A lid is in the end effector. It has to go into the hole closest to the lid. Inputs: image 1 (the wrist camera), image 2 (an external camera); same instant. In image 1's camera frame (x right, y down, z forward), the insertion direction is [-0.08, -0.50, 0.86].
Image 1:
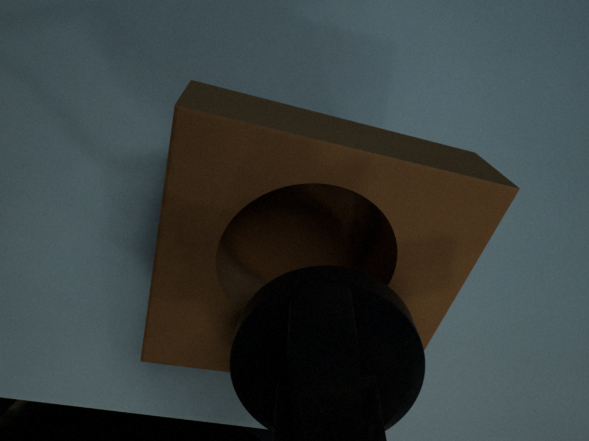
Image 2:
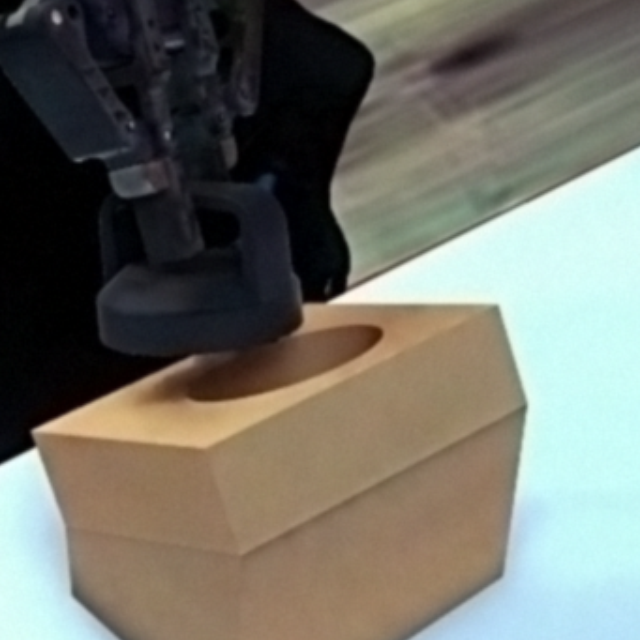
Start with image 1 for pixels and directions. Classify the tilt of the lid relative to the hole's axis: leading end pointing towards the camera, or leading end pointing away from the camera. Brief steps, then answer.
If it were straight, the lid would be seen about 48° from end-on
It's seen about 36° from end-on
Its rear end leans 48 - 36 = 12° towards the camera, so its leading end points away from the camera
Answer: Away
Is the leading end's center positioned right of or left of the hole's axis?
Right
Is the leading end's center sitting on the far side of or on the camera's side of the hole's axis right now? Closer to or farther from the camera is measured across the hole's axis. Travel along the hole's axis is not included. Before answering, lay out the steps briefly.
Image 1: leading end at (325, 346), hole at (307, 265)
Image 2: leading end at (202, 328), hole at (284, 362)
Let g be the gap along the axis, d the offset away from image 1's camera, and s the offset to the right in image 1
s ≈ 1.3 mm
In image 1 it looks 34.5 mm out along the axis: 0.6 g + 0.8 d = 34.5
In image 2 it looks 21.2 mm out along the axis: 0.97 g + 0.13 d - 0.18 s = 21.2
Solving: g = 18.1 mm, d = 29.5 mm
Answer: Far side
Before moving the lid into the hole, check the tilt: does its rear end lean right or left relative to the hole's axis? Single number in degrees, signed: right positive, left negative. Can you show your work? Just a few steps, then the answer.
Leading end at (325, 346)
30 mm back along its center line: (327, 399)
If it were straight, that would be at (336, 410)
The difference has a component of 7.2 px left
At about 2.83 px/mm, that's 7.2 / 2.83 = 2.5 mm
Its rear end leans asin(2.5 / 30) = 5° that way, so its leading end points right
Answer: -5
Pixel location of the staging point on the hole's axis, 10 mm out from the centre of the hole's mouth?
(310, 280)
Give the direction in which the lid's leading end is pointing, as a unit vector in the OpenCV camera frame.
[0.04, -0.33, 0.94]
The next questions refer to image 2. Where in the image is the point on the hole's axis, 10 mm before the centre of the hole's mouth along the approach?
(276, 337)
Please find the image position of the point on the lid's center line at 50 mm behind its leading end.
(189, 196)
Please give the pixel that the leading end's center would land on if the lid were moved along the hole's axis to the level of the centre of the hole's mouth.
(217, 374)
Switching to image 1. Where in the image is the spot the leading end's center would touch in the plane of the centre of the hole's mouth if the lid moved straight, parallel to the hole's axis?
(319, 316)
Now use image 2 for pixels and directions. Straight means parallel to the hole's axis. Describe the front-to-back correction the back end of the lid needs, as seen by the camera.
Leaning away from the camera
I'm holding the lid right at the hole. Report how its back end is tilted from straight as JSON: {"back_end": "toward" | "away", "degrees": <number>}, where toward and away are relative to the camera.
{"back_end": "toward", "degrees": 3}
